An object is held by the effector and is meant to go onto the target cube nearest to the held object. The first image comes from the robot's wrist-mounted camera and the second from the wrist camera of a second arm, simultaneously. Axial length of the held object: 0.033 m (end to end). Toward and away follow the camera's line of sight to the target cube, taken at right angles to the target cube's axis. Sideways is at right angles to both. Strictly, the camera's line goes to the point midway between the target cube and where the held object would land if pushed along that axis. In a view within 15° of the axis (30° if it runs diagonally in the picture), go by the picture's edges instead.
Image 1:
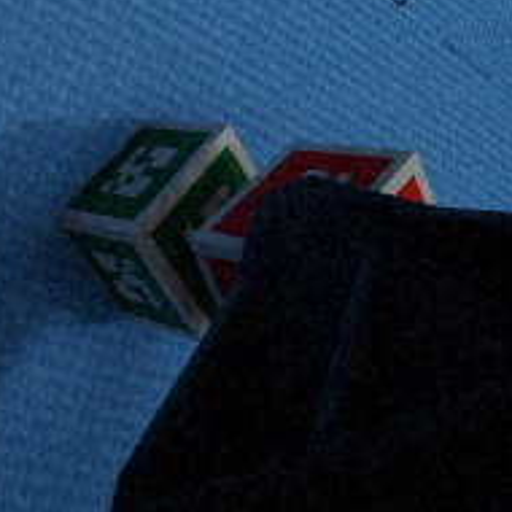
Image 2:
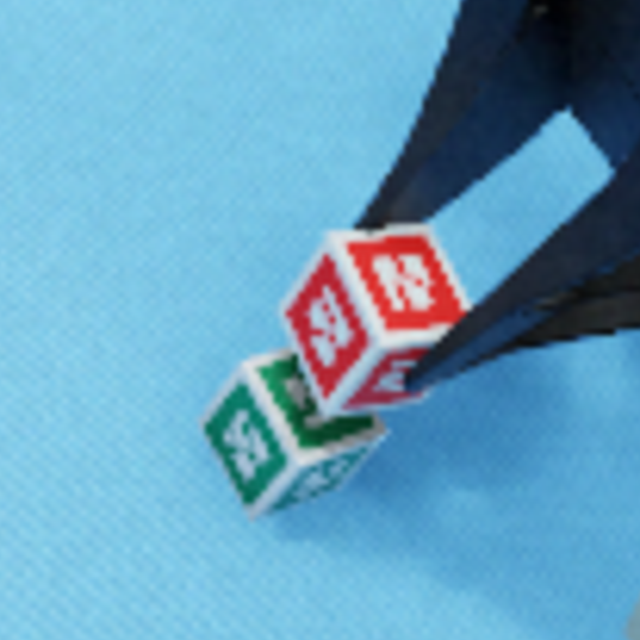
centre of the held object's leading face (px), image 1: (272, 254)
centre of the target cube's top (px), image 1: (219, 232)
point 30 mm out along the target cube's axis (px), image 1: (319, 251)
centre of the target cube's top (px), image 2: (316, 397)
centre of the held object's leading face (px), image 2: (349, 356)
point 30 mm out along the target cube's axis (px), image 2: (366, 334)
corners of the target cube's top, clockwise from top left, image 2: (240, 360), (330, 331), (390, 433), (300, 467)
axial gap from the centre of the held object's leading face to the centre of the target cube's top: 17.8 mm
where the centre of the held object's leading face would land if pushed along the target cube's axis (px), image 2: (320, 392)
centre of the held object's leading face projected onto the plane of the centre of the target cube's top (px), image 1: (216, 242)
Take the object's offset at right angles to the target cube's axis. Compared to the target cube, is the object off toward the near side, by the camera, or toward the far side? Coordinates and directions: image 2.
Toward the far side, 2.3 mm.
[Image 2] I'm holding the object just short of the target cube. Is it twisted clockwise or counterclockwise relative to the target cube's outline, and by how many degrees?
Clockwise, 9 degrees.
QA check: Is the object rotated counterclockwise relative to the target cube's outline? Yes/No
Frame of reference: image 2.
No
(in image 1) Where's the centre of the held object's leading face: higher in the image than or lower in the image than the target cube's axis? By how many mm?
lower, 2.2 mm
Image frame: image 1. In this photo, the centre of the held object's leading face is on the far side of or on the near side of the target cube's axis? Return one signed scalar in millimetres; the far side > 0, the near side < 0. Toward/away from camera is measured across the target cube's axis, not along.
-0.5
